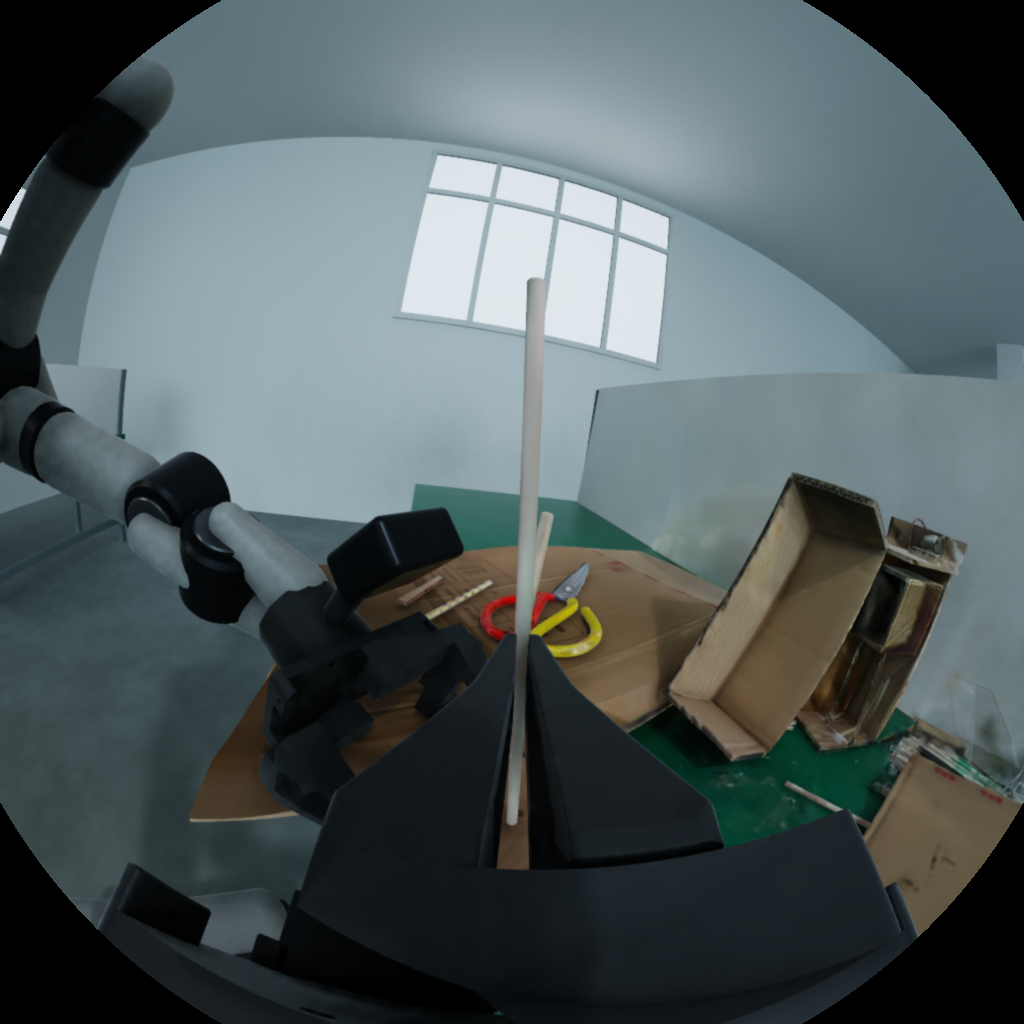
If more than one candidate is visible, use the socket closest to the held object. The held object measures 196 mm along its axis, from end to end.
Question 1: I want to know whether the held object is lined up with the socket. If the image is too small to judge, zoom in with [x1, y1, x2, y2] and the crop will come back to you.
[470, 760, 570, 860]
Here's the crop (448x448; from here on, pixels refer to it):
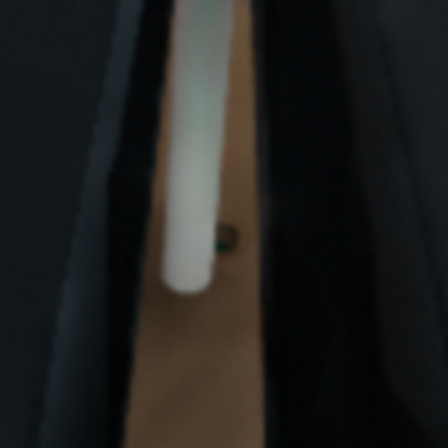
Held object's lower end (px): x=186, y=276
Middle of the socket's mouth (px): x=217, y=236
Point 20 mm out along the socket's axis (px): x=250, y=122
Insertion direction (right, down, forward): [-0.15, 0.97, 0.20]
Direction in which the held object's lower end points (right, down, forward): [-0.03, 0.96, 0.28]
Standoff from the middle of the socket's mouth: 3.1 mm
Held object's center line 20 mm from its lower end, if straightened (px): x=219, y=161
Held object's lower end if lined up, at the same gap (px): x=222, y=219
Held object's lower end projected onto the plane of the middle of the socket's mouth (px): x=182, y=293
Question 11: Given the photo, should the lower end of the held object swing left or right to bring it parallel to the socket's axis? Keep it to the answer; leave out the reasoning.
Left
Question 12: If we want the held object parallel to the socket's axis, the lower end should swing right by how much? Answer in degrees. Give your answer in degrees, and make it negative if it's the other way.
-5.5
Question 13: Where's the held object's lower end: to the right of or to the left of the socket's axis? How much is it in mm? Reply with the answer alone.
1.8 mm left
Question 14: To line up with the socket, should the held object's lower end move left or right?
Right
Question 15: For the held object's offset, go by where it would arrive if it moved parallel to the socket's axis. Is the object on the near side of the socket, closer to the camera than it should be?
Yes
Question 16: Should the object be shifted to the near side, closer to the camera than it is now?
No
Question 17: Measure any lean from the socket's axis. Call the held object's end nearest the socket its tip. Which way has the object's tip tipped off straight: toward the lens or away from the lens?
Away from the lens, by 5.9°.
